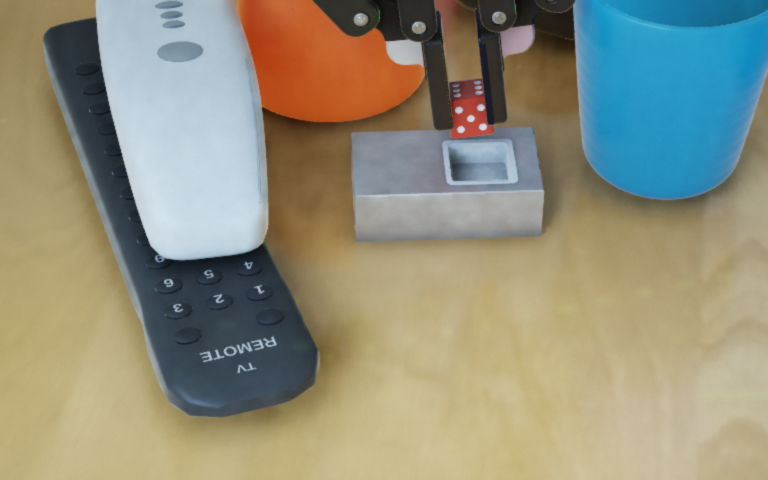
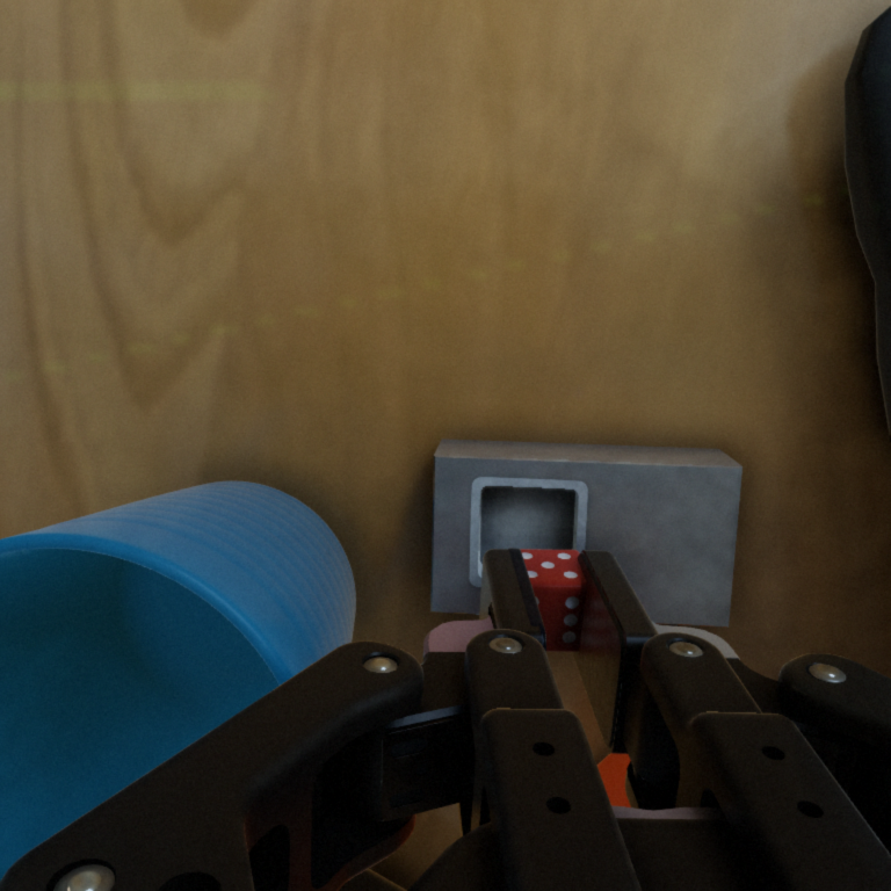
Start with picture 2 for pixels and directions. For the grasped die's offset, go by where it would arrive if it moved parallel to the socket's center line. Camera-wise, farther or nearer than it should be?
Farther
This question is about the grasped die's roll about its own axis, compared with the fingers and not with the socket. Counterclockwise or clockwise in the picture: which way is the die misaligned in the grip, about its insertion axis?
counterclockwise
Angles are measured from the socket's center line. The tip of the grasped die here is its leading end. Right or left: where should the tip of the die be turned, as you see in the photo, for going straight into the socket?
right
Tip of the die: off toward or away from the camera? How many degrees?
Toward, 10°
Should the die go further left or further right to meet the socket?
left
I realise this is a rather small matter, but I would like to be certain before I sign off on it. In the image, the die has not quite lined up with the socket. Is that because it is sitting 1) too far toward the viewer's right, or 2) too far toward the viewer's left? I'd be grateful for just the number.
1
